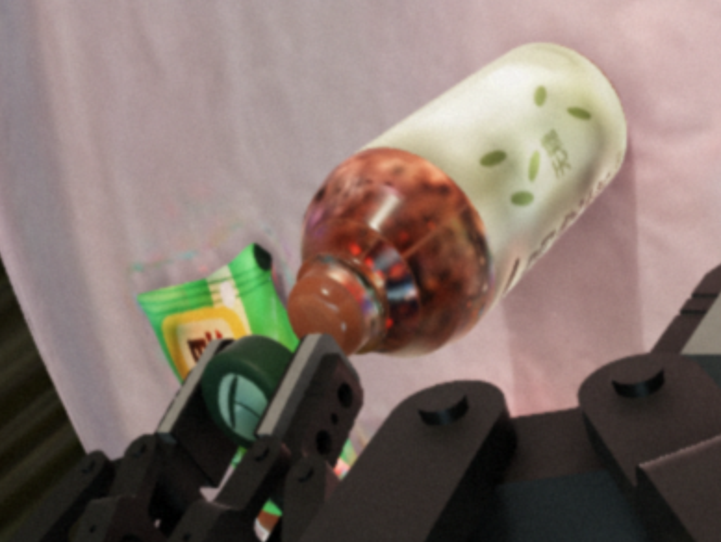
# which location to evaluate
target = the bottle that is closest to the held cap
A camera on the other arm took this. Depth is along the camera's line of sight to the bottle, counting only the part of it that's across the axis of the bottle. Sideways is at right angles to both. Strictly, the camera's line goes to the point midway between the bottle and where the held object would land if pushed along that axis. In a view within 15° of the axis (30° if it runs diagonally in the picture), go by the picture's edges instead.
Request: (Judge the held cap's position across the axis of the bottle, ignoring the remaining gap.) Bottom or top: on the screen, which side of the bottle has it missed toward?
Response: bottom
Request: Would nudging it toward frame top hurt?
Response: No
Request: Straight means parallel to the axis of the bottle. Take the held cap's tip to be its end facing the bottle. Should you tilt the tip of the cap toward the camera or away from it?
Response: toward
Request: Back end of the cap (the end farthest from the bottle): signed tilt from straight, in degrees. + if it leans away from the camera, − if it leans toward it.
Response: -3.6°
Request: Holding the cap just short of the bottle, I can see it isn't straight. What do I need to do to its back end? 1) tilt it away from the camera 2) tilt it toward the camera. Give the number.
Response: 1
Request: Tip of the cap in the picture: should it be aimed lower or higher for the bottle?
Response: higher
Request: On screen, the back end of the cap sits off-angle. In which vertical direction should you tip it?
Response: Down
